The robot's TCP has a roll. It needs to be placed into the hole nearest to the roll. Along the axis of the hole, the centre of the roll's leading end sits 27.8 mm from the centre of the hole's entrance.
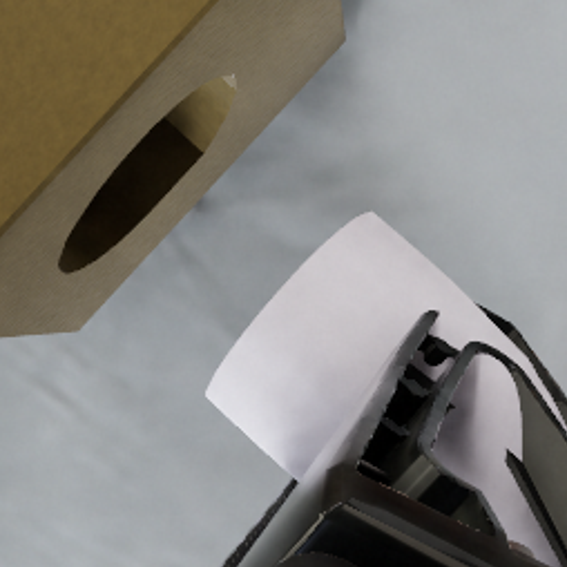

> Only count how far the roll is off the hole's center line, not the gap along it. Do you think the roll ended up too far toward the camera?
Yes
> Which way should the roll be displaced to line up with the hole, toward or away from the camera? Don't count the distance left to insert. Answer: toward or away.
away
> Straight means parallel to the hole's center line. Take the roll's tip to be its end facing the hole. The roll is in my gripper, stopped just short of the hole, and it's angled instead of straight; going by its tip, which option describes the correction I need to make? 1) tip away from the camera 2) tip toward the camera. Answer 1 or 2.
2
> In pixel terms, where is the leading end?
[290, 305]
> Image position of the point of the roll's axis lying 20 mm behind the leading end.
[394, 401]
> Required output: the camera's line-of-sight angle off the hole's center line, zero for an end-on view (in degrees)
78.3 deg
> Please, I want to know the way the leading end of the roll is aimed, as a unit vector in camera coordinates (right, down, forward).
[-0.74, -0.67, 0.08]
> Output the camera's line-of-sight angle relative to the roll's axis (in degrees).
82.1 deg
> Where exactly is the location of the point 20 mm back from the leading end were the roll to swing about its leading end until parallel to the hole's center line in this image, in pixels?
[394, 401]
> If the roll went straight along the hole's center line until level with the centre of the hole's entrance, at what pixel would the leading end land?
[146, 172]
